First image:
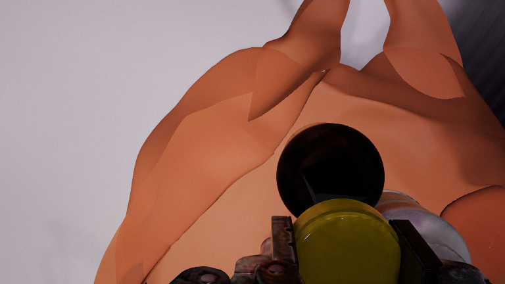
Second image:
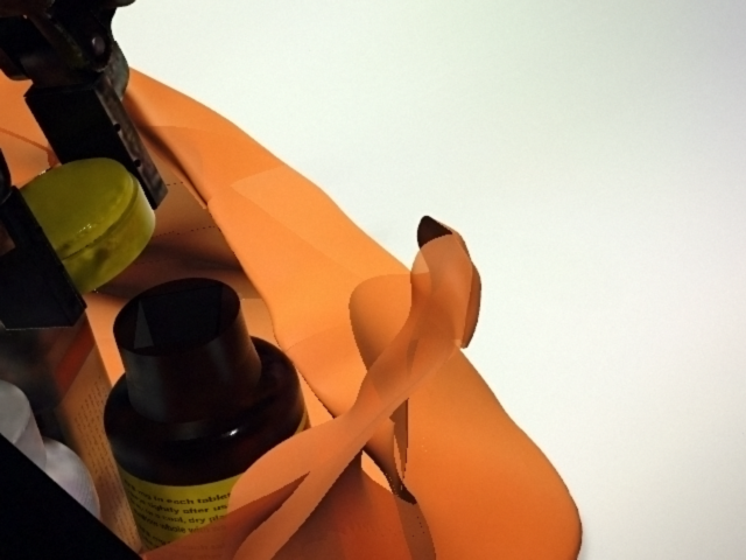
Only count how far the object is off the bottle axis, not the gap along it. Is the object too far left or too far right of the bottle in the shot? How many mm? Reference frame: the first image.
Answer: Right, 1 mm
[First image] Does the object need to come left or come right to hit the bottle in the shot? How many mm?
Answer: Left, 1 mm
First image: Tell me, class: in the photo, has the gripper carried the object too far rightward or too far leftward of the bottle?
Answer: It has carried it too far rightward.
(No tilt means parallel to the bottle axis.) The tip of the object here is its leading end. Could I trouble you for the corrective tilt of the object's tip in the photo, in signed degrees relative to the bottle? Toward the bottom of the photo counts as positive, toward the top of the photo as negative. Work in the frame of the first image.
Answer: +12°
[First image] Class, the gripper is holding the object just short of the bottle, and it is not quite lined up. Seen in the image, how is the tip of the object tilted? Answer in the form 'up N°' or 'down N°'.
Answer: up 12°
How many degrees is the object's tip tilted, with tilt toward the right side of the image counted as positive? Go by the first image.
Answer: -5°
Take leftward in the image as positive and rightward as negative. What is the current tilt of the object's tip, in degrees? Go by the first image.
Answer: 5°
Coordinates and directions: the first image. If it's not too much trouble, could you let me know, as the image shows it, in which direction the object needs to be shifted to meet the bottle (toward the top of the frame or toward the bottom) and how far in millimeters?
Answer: Toward the top of the frame, 21 mm
